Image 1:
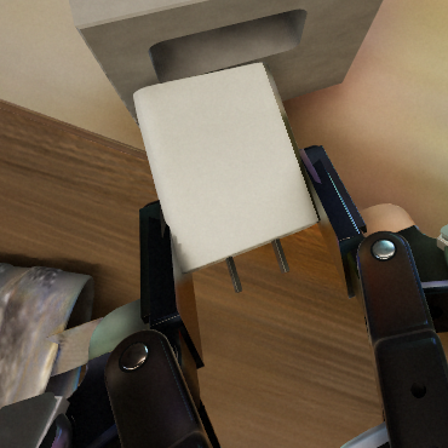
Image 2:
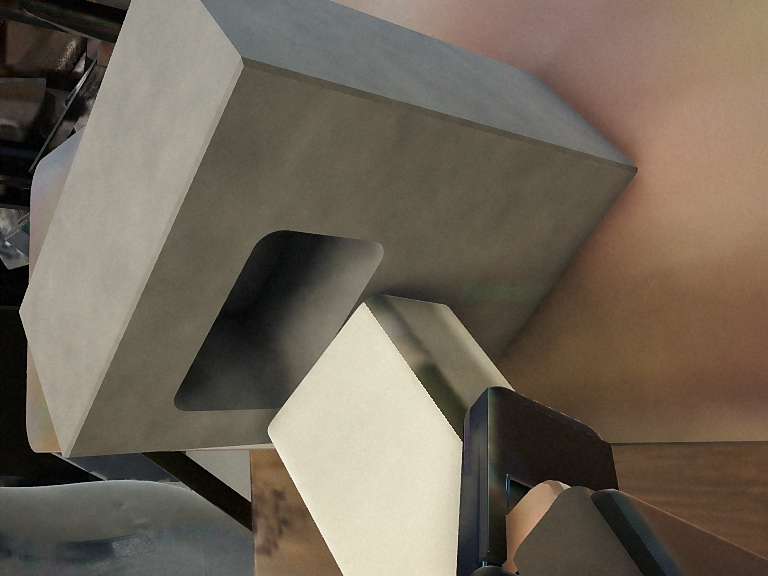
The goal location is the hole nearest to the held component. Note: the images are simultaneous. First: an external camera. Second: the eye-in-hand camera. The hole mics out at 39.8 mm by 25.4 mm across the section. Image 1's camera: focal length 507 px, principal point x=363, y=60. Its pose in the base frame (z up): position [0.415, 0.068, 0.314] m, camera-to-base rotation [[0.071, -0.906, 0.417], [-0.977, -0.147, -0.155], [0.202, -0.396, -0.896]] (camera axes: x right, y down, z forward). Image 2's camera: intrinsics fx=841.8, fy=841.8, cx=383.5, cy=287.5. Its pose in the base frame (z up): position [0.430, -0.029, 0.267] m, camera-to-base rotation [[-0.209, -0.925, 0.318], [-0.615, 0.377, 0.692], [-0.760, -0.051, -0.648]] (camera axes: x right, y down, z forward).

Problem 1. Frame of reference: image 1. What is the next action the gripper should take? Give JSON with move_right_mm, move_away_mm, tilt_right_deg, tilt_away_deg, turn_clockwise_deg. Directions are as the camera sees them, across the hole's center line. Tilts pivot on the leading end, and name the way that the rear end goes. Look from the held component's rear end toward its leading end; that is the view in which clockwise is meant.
{"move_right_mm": 10.9, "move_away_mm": -21.3, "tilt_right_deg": 0, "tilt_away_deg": -1, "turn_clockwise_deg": -6}

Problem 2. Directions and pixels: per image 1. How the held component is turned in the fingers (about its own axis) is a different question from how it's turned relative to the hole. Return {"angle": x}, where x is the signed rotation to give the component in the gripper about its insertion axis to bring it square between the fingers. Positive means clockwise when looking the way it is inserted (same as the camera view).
{"angle": -9}

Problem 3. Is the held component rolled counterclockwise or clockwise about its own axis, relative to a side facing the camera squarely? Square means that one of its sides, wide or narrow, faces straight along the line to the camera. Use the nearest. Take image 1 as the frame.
Clockwise
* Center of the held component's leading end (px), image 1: x=202, y=87
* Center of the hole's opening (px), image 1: x=232, y=46
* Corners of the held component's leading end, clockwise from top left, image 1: x=130, y=89, x=269, y=57, x=259, y=86, x=137, y=116
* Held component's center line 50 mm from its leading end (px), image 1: x=253, y=256
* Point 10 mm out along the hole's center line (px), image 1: x=243, y=80
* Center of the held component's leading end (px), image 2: x=356, y=369
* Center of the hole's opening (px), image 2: x=278, y=328
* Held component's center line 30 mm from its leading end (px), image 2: x=438, y=497
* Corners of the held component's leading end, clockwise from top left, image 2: x=366, y=288, x=453, y=302, x=349, y=435, x=258, y=436
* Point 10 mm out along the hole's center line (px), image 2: x=302, y=372
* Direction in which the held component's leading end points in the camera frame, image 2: [-0.48, -0.66, 0.57]
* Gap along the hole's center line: 0 mm
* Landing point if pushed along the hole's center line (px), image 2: x=355, y=367
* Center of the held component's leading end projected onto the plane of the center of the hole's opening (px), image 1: x=202, y=86

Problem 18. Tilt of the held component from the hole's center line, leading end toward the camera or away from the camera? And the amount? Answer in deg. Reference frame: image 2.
Toward, 1°

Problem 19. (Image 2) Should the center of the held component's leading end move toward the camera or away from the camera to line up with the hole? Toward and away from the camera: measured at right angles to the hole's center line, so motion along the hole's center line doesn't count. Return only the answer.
Toward

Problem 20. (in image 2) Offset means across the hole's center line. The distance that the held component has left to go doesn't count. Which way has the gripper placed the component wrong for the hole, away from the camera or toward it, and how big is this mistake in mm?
Away from the camera, 22 mm.

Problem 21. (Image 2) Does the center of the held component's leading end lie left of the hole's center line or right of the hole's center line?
Right
